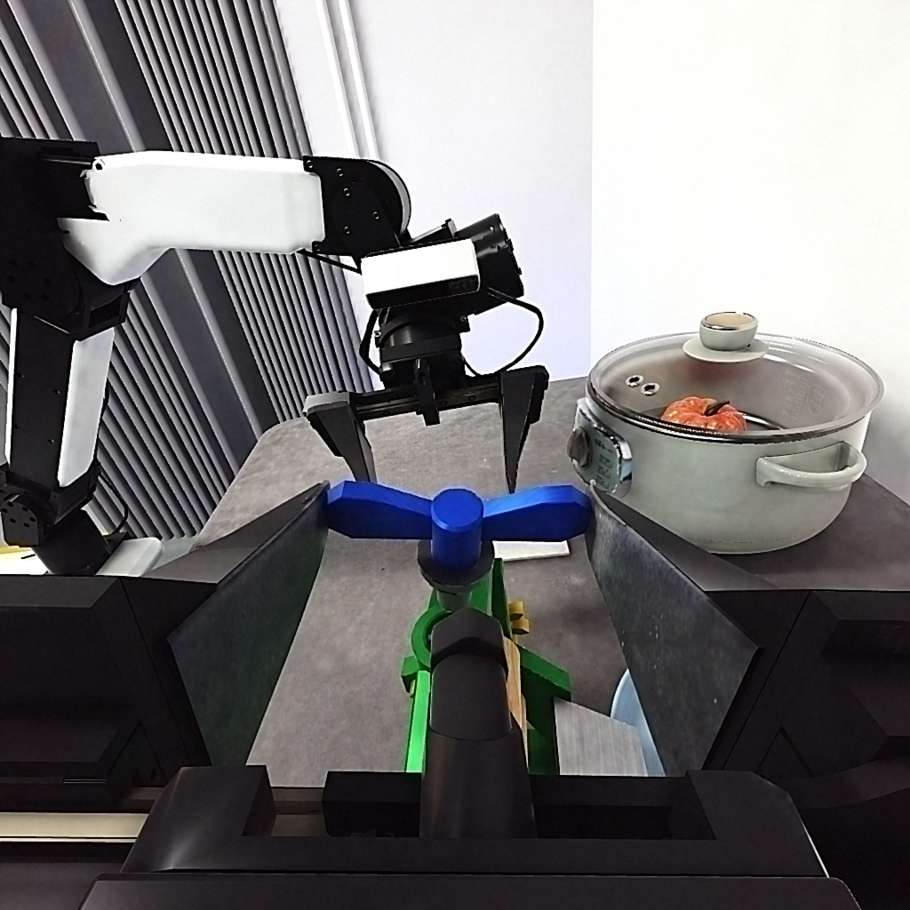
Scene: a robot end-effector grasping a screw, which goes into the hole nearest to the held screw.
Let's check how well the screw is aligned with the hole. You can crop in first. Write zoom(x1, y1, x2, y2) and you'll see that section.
zoom(360, 510, 560, 710)
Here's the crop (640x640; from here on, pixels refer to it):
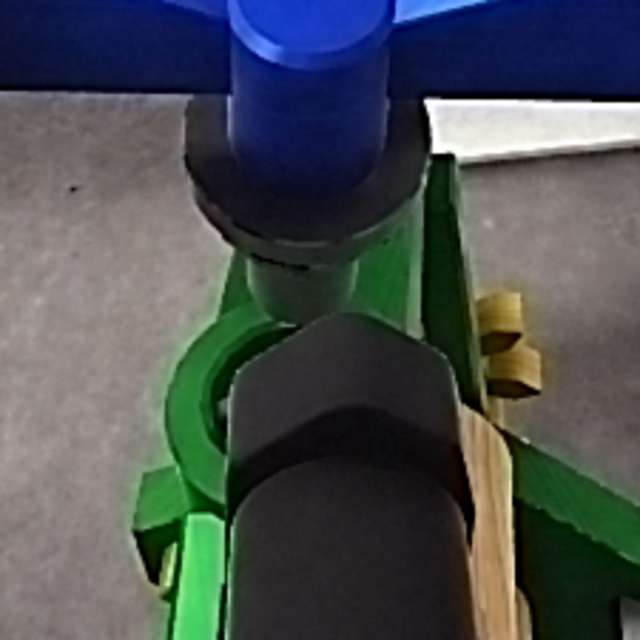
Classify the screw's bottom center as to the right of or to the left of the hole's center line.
right
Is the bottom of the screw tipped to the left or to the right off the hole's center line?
left
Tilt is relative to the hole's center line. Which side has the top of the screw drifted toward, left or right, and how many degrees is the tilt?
Right, 6°
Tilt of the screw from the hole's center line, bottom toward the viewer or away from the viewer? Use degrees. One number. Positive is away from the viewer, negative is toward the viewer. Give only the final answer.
16
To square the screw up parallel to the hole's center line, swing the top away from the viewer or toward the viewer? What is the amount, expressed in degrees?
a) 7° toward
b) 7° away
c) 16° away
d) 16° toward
c
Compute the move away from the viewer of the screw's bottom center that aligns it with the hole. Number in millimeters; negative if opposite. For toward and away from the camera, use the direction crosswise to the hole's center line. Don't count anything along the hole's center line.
-2.0
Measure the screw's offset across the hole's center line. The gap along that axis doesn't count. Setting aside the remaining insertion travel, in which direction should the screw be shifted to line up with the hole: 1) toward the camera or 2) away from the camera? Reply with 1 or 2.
1
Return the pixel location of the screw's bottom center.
[301, 280]
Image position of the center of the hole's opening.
[291, 391]
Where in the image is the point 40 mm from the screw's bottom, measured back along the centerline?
[309, 73]
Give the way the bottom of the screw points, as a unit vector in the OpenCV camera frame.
[-0.02, 0.69, 0.72]
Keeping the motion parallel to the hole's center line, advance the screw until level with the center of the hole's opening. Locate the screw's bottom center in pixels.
[320, 369]
